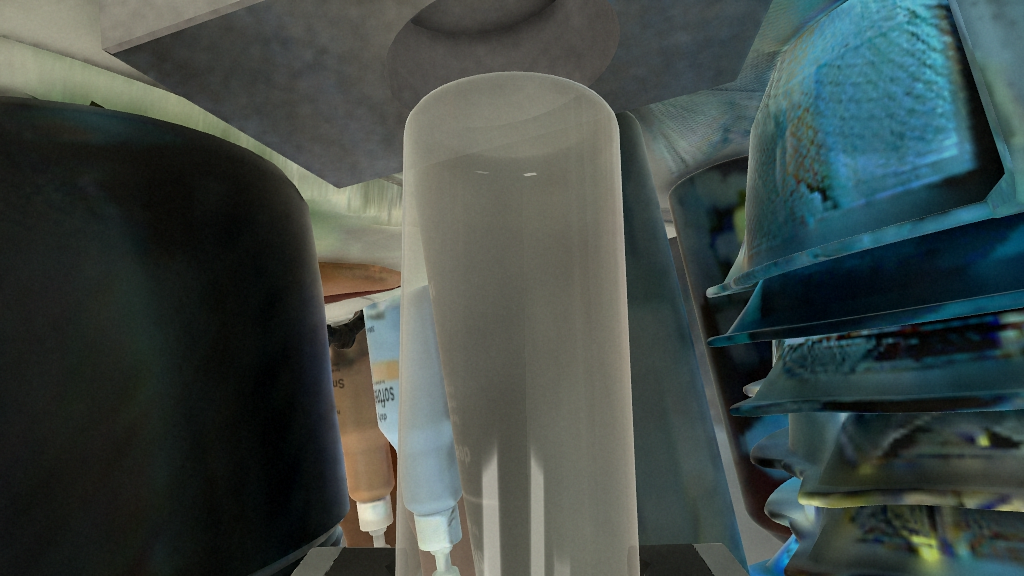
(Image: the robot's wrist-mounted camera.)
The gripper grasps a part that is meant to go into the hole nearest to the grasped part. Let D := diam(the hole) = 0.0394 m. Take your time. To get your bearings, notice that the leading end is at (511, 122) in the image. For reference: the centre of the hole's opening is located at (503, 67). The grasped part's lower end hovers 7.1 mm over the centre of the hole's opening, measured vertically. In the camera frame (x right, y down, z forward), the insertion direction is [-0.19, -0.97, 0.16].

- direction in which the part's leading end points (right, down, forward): [-0.02, -0.99, 0.15]
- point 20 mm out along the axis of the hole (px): (525, 177)
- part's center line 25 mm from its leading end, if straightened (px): (538, 256)
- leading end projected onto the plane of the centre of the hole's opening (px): (504, 86)

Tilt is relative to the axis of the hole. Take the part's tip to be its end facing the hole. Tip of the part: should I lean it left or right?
Left.

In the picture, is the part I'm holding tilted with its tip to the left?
No

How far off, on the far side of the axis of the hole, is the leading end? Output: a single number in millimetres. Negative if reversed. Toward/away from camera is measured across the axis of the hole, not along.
+5.8

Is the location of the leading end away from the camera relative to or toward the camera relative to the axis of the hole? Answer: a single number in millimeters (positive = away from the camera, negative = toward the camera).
+5.8
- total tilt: 9.8°
